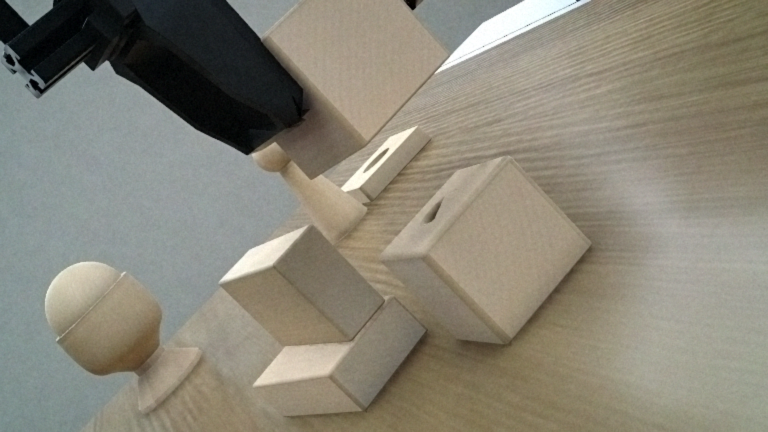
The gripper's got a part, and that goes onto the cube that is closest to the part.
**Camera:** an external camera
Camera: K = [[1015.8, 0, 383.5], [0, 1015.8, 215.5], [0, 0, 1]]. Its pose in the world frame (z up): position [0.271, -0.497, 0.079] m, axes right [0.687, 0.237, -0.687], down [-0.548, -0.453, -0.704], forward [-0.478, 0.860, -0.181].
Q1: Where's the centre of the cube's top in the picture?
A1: (439,207)

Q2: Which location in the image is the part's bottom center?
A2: (379,119)

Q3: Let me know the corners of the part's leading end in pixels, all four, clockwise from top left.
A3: (391,96), (453,54), (365,148), (310,181)

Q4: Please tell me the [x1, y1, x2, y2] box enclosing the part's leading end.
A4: [310, 54, 453, 181]

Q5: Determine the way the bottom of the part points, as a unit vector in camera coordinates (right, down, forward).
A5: [0.68, 0.71, 0.17]

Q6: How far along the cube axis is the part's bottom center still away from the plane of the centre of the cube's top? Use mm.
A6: 25.2 mm

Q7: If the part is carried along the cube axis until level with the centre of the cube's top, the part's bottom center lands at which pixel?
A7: (457,201)

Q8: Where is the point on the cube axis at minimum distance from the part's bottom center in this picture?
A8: (364,128)

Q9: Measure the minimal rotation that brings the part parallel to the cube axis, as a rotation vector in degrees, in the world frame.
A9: [1, 0, 0]

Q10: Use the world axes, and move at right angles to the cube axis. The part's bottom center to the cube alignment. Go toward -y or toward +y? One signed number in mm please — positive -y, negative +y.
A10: -5.8

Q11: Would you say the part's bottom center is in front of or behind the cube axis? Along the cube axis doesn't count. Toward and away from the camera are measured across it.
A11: In front

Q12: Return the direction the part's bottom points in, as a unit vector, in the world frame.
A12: [-0.01, -0.01, -1.00]

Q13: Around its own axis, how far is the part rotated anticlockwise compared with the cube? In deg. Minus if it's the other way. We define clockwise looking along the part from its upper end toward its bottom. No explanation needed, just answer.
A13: 10

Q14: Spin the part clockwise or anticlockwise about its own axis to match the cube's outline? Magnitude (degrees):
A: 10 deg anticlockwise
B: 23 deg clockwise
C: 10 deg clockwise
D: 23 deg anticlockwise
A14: C

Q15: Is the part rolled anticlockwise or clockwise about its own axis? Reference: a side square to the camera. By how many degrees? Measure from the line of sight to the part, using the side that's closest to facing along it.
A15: Anticlockwise, 30 deg

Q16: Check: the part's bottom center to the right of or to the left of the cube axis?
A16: Right

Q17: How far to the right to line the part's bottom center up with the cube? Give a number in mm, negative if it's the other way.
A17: -3.8

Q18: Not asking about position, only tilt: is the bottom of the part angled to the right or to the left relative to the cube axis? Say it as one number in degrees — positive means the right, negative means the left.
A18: -1

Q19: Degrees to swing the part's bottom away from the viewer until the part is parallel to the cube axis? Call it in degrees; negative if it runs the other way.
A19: 0
